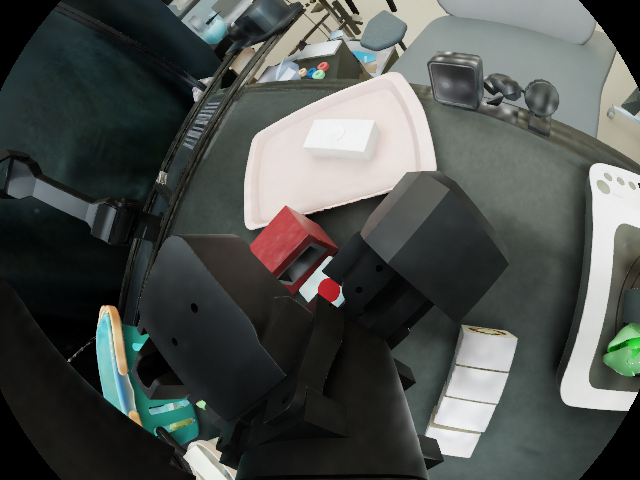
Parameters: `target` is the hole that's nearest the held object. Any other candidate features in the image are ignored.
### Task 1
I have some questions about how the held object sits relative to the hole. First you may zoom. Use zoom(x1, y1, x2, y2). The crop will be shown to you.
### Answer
zoom(240, 210, 370, 340)
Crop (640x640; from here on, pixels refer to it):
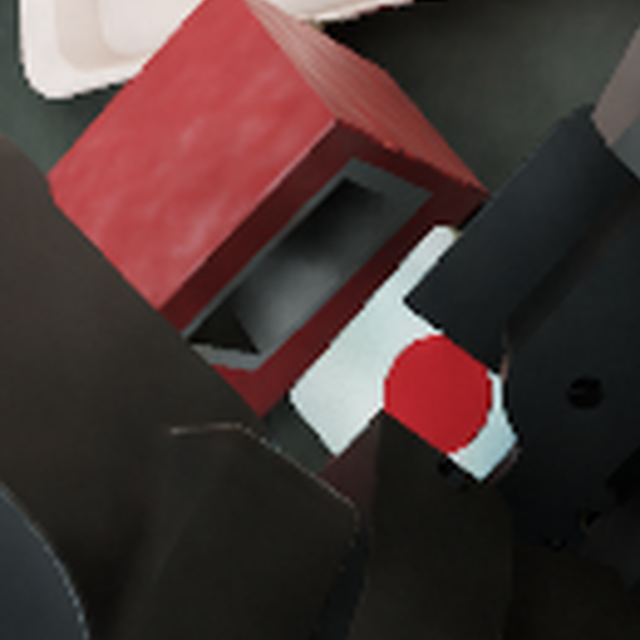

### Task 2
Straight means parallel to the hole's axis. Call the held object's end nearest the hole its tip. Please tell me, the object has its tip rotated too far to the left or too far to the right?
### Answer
Too far to the left.

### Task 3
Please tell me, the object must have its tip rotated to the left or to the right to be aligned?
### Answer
To the right.

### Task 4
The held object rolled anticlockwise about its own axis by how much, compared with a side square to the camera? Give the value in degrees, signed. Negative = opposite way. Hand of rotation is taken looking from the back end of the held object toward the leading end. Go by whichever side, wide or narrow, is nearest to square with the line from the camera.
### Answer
16.5

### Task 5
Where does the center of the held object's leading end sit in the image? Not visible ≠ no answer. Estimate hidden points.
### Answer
(392, 316)

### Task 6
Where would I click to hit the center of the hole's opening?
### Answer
(299, 273)

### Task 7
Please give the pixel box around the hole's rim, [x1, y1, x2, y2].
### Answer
[181, 177, 412, 355]

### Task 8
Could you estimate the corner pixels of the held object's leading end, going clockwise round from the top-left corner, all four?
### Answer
(439, 220), (493, 240), (351, 399), (286, 395)

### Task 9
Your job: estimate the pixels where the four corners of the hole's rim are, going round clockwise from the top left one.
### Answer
(342, 177), (412, 206), (263, 355), (181, 341)

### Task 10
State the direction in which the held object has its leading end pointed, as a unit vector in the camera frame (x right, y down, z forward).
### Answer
[-0.62, -0.62, 0.48]

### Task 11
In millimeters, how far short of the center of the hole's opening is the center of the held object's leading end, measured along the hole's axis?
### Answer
16.8 mm

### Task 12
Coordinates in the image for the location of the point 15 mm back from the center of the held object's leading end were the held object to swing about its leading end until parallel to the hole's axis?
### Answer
(444, 385)

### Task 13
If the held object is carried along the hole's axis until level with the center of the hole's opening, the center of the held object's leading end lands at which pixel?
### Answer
(338, 243)

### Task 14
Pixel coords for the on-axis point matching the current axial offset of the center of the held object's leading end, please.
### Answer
(351, 347)

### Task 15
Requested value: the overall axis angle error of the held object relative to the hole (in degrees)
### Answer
5.3°
